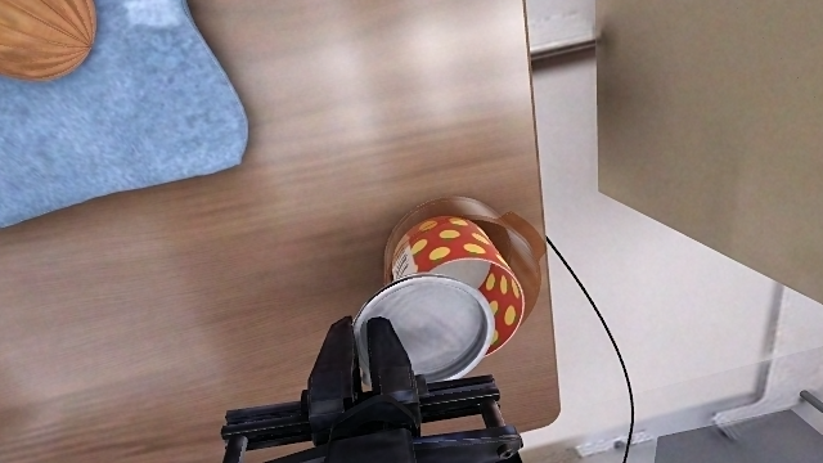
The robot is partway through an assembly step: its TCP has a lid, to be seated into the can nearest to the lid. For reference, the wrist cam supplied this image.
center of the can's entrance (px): (463, 313)
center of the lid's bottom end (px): (421, 324)
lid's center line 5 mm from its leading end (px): (422, 331)
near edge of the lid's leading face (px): (403, 275)
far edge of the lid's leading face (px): (436, 366)
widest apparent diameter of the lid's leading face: 124 px
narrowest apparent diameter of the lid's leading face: 96 px
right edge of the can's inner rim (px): (522, 294)
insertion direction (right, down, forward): [-0.12, -0.39, 0.91]
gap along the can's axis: 5.2 mm
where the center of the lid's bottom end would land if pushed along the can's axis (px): (419, 317)

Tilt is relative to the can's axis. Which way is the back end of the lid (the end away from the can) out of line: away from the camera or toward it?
Away from the camera

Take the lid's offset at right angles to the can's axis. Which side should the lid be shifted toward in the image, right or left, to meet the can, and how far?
Right, 21.0 mm
